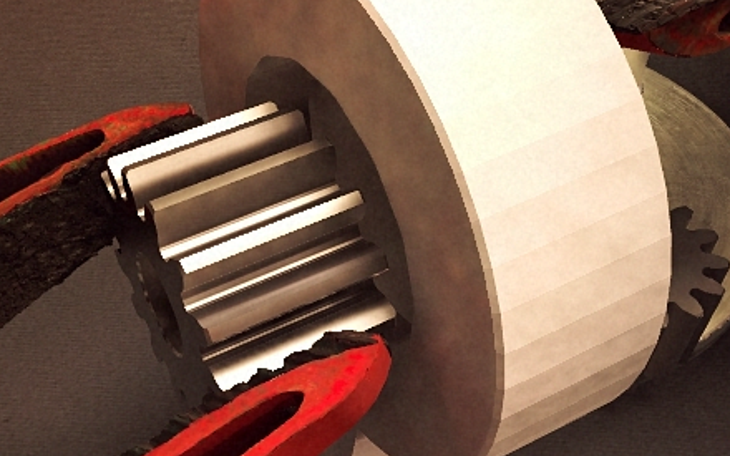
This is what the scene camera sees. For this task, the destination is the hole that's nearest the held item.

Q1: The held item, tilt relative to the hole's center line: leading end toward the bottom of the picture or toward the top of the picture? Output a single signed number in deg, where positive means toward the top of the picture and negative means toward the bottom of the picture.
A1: -1
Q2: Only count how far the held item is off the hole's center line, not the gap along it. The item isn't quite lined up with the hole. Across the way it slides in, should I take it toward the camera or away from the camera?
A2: toward
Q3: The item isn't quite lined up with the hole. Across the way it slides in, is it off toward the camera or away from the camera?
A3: away
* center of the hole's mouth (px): (319, 217)
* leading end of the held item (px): (317, 240)
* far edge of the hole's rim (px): (272, 238)
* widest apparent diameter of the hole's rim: 332 px
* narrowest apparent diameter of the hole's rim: 122 px
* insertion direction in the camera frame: [0.89, -0.38, 0.25]
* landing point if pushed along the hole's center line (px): (322, 239)
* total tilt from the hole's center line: 1°
